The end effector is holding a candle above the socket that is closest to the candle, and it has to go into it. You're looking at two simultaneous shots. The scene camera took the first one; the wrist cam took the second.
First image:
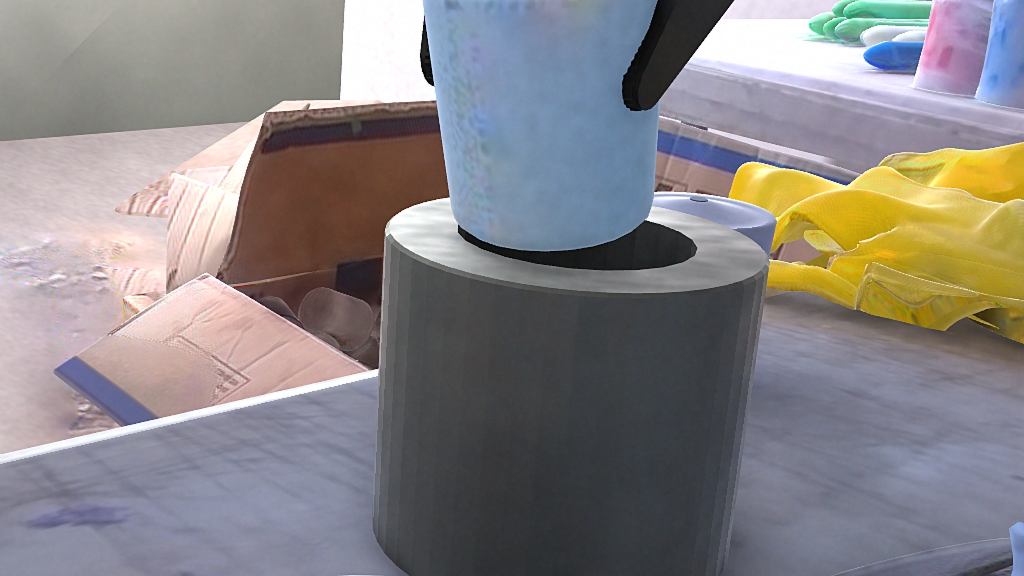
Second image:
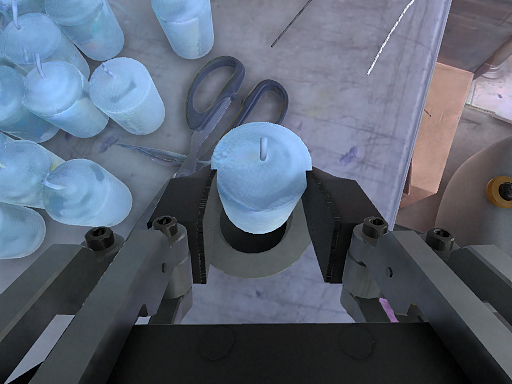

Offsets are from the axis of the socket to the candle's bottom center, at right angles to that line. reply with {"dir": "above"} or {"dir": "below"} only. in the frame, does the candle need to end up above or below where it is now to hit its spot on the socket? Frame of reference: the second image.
{"dir": "below"}
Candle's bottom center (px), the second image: (257, 202)
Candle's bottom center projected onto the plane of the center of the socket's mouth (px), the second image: (257, 203)
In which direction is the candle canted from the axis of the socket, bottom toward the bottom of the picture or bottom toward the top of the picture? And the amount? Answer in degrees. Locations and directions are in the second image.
Down, 10.9°
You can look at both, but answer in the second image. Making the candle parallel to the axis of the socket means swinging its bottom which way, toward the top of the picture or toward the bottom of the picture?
Up
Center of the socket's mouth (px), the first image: (576, 236)
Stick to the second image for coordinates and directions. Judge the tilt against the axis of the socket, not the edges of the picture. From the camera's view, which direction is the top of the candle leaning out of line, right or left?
Right
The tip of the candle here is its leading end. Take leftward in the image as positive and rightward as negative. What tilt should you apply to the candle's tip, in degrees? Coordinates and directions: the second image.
-2.0°
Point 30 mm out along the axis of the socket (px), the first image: (593, 59)
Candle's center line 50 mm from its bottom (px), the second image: (263, 149)
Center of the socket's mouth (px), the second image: (252, 212)
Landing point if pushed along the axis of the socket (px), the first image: (550, 237)
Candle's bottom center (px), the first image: (552, 214)
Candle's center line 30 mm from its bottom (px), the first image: (545, 37)
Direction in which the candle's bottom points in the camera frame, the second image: [-0.03, 0.39, 0.92]
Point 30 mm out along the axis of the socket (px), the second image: (251, 201)
